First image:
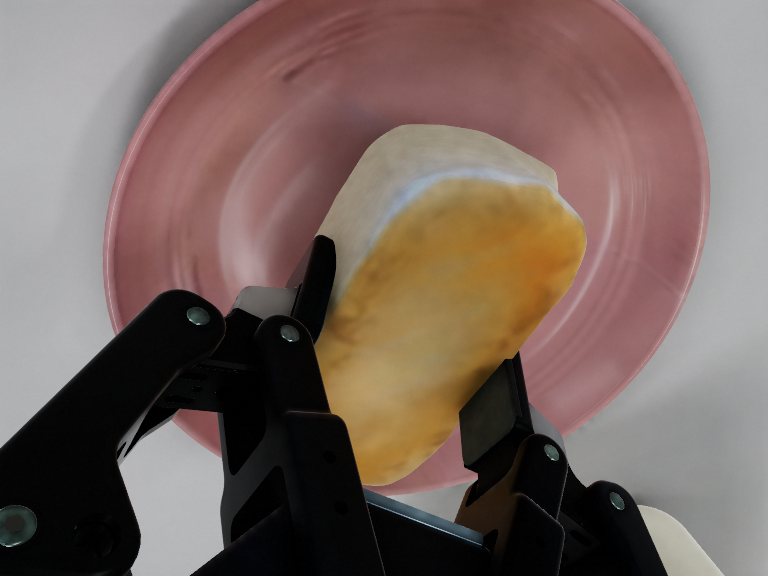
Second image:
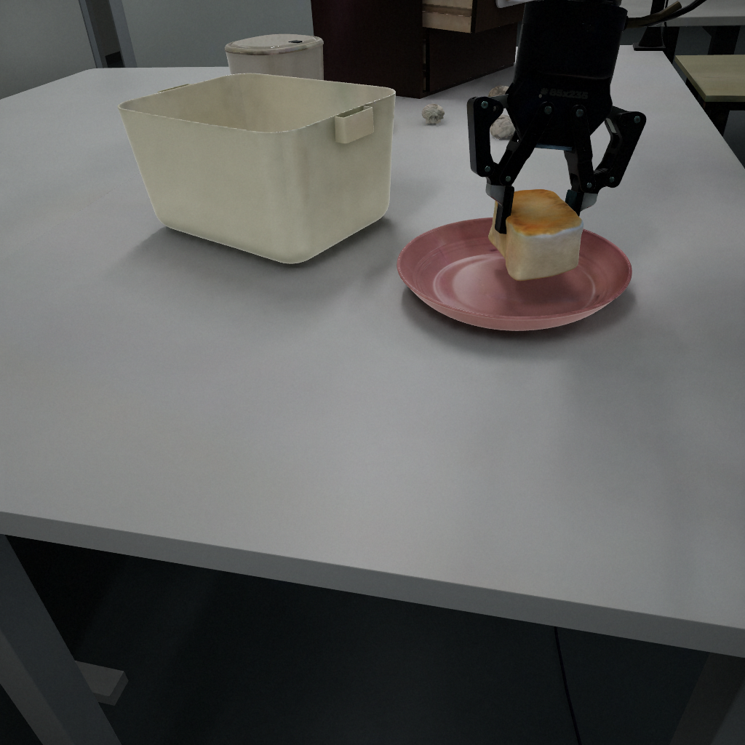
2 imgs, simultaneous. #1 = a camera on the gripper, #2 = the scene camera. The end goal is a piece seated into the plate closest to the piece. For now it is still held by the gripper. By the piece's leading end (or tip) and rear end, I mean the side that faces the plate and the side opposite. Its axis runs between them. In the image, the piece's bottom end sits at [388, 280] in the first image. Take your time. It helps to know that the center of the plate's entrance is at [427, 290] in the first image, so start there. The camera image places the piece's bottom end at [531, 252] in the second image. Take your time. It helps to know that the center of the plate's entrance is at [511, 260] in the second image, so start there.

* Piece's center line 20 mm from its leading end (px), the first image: [403, 319]
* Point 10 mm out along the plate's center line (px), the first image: [435, 307]
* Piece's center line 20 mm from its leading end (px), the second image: [532, 230]
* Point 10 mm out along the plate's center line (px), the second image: [512, 249]
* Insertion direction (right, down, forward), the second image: [0.05, 0.82, 0.57]
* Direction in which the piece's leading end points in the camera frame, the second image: [0.12, 0.83, 0.55]
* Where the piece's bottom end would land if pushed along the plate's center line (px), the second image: [531, 259]
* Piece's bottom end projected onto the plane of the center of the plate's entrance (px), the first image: [384, 269]

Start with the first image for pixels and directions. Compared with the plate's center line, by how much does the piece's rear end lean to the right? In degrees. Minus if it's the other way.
1.1

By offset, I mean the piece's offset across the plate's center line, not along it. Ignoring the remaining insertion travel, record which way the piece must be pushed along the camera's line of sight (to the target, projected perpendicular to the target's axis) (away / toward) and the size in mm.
Away, 14.0 mm

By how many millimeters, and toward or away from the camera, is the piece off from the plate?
14.0 mm toward the camera.

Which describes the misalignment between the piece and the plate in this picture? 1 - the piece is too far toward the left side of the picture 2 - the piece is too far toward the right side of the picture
1

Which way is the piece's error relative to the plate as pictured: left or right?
Left

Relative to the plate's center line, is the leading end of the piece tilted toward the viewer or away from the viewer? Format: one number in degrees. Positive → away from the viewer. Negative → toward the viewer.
-4.4

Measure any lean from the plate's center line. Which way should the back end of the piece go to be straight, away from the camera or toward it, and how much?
Toward the camera, 4.4 degrees.
